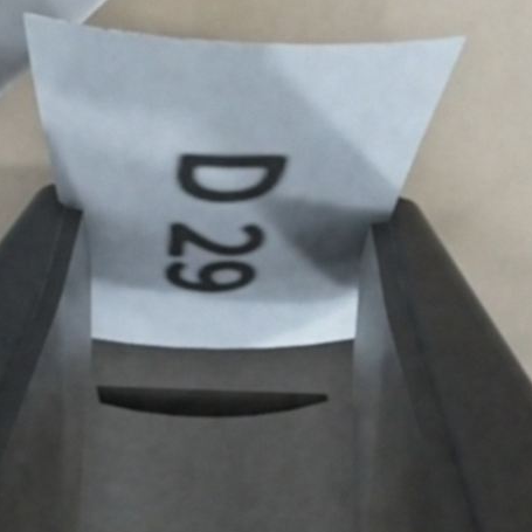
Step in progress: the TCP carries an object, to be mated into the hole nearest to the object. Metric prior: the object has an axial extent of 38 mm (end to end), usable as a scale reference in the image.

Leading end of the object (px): (217, 344)
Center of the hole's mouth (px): (210, 403)
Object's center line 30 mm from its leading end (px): (241, 123)
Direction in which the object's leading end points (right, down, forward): [0.01, 0.47, 0.88]
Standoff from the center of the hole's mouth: 22.8 mm
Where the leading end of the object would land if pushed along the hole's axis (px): (227, 448)

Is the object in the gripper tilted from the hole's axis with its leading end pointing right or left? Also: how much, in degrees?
Left, 4°

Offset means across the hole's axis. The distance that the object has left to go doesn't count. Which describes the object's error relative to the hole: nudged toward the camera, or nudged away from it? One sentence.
It's nudged toward the camera.

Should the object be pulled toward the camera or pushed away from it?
pushed

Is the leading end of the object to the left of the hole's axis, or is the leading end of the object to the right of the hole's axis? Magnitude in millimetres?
Right, 1.0 mm

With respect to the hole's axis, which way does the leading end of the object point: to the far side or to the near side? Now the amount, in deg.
Far side, 1°
